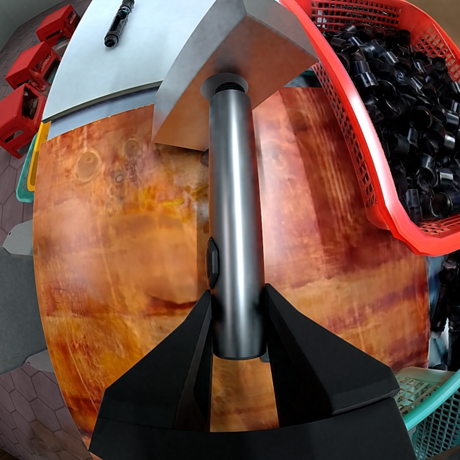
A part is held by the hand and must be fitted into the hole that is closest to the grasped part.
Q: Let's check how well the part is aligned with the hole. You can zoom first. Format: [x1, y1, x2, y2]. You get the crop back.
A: [110, 40, 330, 260]
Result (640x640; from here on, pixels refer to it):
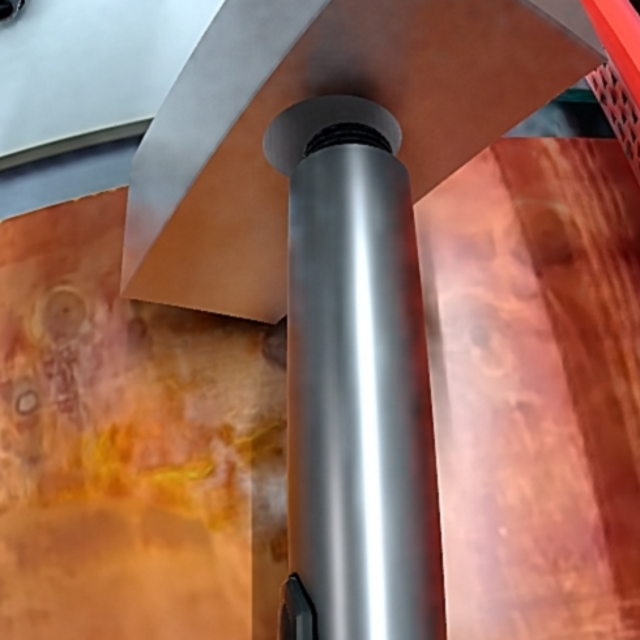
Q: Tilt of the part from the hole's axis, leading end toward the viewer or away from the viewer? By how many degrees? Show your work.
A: If it were straight, the part would be seen about 48° from end-on
It's seen about 44° from end-on
Its tail end leans 48 - 44 = 4° toward the viewer, so its leading end points away from the viewer
Final answer: away, 4 degrees
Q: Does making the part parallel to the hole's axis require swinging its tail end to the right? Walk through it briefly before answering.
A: Leading end at [348, 149]
50 mm back along its center line: [356, 335]
If it were straight, that would be at [368, 342]
The difference has a component of 11.5 px to the left
At about 5.32 px/mm, that's 11.5 / 5.32 = 2.2 mm
Its tail end leans asin(2.2 / 50) = 3° that way, so its leading end points to the right
Final answer: yes
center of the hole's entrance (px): [332, 143]
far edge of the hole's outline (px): [337, 184]
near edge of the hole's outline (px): [326, 95]
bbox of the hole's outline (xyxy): [262, 94, 401, 184]
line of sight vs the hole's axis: 47 degrees
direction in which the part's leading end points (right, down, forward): [-0.03, -0.98, 0.20]
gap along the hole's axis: 2.2 mm
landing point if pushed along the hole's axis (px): [347, 142]
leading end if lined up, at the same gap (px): [333, 149]
